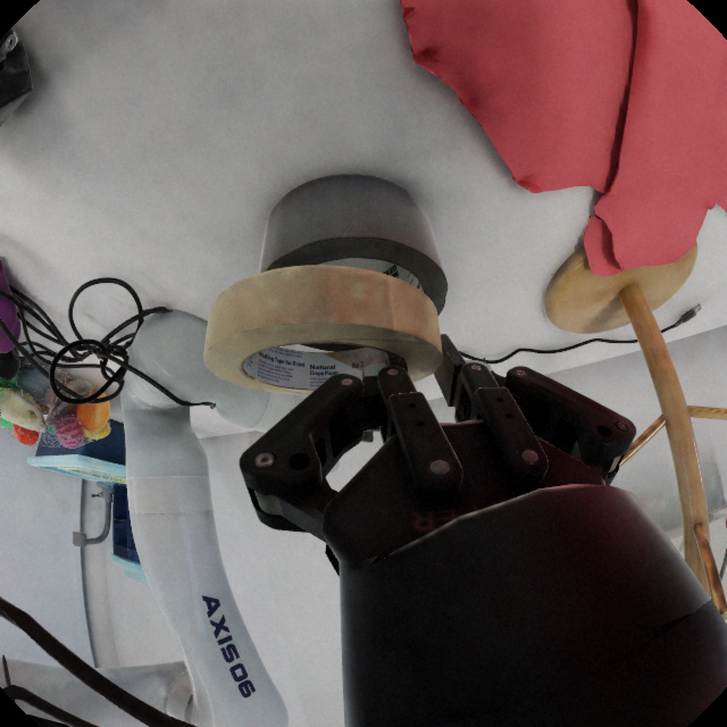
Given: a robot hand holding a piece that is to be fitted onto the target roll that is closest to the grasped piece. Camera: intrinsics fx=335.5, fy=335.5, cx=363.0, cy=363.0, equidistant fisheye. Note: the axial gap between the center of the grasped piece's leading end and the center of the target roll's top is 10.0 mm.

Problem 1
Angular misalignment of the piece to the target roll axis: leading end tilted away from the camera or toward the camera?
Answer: Toward
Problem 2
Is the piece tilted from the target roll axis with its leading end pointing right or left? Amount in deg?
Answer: 1° right
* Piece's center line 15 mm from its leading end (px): [323, 353]
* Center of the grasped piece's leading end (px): [323, 326]
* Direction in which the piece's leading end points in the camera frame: [-0.04, -0.96, 0.29]
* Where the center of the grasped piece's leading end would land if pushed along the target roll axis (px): [323, 310]
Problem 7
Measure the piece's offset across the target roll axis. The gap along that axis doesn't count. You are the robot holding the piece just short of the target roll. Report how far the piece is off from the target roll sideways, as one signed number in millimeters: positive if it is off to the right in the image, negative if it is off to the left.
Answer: -15.2 mm
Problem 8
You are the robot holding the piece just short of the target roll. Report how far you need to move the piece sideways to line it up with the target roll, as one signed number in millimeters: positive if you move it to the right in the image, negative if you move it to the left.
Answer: +15.2 mm
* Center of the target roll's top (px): [352, 307]
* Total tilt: 9°
